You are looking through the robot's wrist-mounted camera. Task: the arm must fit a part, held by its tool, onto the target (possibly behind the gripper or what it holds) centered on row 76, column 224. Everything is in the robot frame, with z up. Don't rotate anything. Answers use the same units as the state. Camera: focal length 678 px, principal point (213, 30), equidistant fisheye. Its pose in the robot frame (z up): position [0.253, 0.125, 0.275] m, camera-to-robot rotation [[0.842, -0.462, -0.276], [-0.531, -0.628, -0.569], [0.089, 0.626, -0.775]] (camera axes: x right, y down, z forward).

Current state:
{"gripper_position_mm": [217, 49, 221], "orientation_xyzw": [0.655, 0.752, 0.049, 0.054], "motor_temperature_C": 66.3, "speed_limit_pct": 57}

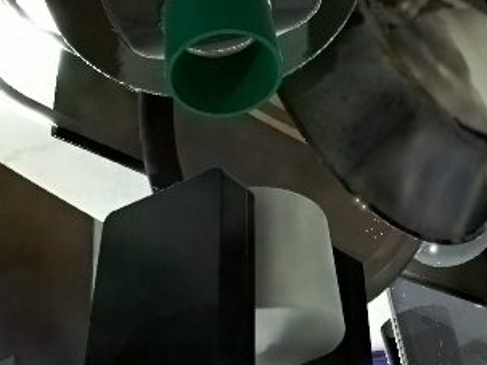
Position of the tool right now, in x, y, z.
[217, 49, 221]

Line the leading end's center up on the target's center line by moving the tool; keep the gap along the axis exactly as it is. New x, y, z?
[219, 54, 221]
